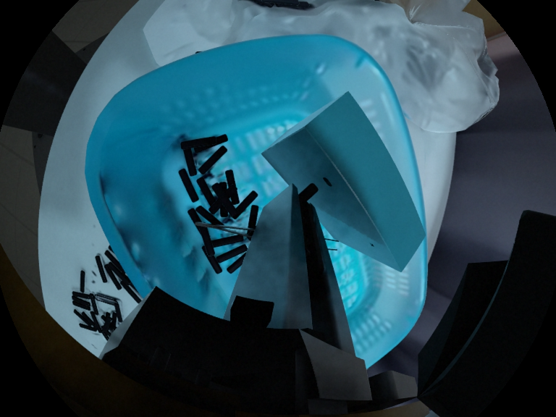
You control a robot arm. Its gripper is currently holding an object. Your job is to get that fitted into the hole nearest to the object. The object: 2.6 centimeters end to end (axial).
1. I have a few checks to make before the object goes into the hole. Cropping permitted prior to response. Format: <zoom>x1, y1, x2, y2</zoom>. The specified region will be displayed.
<zoom>270, 140, 370, 240</zoom>
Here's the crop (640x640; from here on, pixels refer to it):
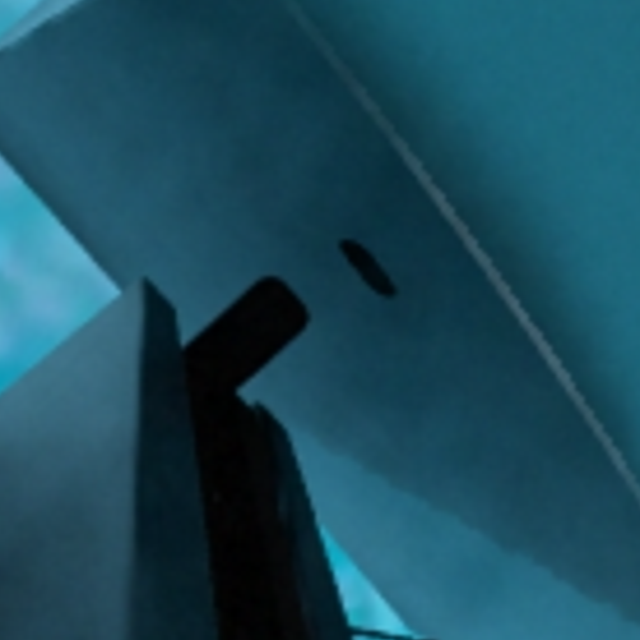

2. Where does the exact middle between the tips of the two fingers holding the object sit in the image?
[121, 438]

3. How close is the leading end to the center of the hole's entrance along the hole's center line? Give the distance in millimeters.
6 mm

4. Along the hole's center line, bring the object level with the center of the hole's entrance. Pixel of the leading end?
[341, 244]

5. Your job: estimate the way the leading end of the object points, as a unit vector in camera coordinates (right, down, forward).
[0.73, -0.67, -0.15]

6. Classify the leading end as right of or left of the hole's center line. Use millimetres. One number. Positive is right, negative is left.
-3

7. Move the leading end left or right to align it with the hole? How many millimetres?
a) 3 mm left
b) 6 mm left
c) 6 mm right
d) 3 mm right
d

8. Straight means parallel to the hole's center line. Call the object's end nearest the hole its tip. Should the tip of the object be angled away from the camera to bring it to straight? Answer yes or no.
yes

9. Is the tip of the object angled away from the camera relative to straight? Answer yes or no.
no

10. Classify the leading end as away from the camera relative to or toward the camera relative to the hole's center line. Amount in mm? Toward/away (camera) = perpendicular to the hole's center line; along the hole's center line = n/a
0 mm

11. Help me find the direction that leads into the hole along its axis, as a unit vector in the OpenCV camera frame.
[0.70, -0.70, 0.11]

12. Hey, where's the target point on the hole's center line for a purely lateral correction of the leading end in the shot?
[321, 317]

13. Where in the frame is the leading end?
[294, 292]

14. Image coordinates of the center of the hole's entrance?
[368, 268]

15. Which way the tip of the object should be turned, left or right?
It should be turned to the left.

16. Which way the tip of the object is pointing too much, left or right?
It points too much to the right.
